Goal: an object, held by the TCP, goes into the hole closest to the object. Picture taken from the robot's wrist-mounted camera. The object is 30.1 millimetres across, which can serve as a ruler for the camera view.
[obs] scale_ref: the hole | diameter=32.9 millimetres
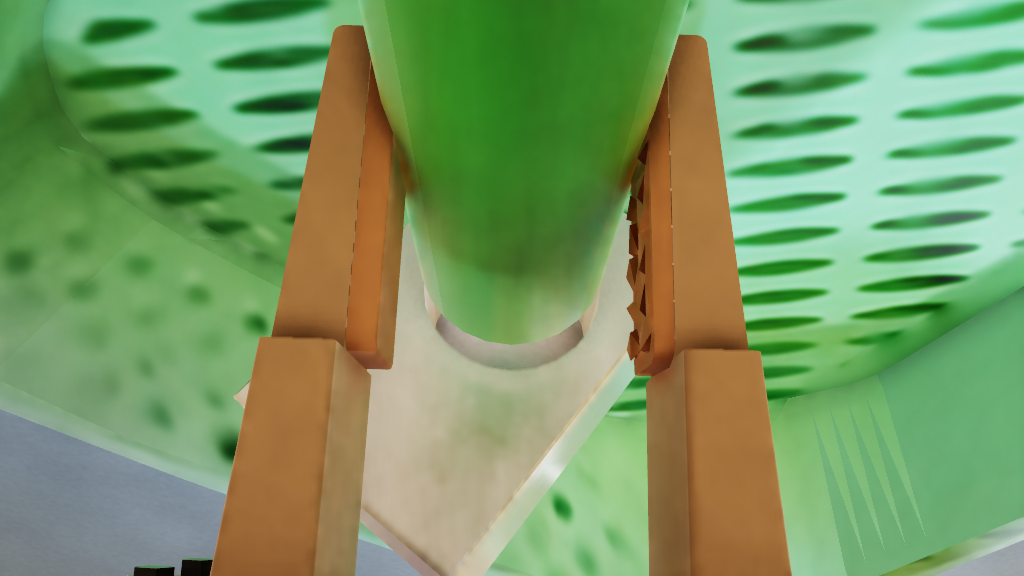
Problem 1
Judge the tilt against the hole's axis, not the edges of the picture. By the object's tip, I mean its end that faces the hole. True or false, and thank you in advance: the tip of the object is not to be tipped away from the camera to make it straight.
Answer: True
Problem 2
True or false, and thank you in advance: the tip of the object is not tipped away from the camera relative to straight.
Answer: False
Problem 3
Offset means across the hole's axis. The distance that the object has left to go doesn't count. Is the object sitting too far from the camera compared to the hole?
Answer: No
